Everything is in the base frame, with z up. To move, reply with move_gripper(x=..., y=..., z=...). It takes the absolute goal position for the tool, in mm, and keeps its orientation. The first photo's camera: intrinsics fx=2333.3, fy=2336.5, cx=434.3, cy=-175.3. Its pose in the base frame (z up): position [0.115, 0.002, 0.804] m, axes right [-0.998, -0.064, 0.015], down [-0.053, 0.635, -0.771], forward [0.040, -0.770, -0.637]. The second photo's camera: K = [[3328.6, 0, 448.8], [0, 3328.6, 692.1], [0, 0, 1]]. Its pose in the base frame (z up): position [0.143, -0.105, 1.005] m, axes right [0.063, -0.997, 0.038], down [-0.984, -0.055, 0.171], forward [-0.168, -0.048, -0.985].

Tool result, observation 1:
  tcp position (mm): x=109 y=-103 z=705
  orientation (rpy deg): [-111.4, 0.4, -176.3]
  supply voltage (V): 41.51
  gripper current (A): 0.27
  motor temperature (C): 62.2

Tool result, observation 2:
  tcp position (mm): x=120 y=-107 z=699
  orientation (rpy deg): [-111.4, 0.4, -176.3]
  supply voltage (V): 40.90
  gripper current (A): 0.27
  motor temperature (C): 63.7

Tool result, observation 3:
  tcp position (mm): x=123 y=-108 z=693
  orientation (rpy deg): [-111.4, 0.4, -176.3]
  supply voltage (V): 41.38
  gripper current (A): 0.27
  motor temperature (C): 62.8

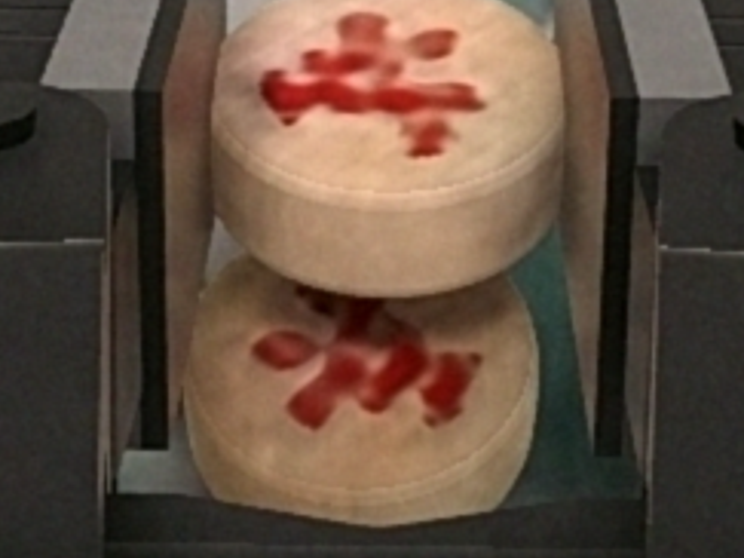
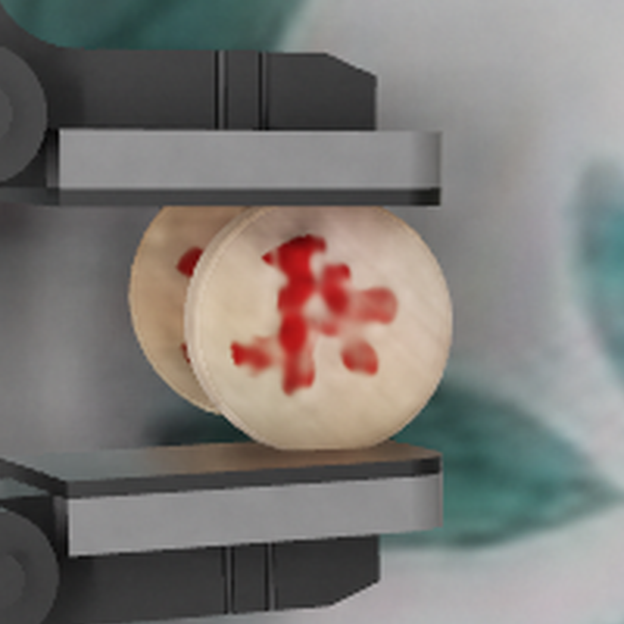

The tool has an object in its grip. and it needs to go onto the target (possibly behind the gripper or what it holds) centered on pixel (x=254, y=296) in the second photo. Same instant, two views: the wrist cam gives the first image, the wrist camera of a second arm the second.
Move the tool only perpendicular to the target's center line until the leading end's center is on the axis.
move_gripper(x=124, y=-102, z=693)
